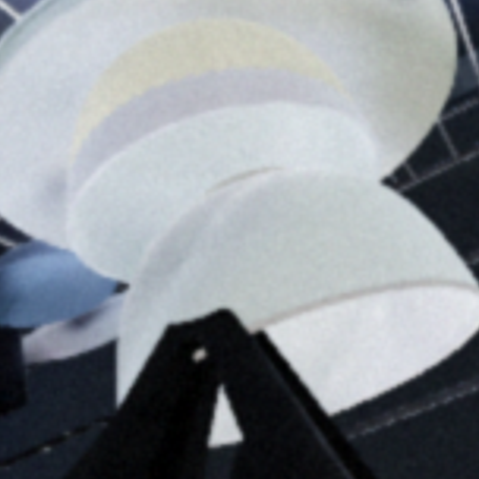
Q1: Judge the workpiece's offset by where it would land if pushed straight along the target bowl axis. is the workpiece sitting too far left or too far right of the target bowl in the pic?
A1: too far right
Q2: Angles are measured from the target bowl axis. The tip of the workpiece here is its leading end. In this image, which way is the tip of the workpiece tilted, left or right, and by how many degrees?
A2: Left, 2 degrees
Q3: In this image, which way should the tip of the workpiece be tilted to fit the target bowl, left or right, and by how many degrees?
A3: Right, 2 degrees
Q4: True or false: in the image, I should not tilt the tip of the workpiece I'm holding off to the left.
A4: True
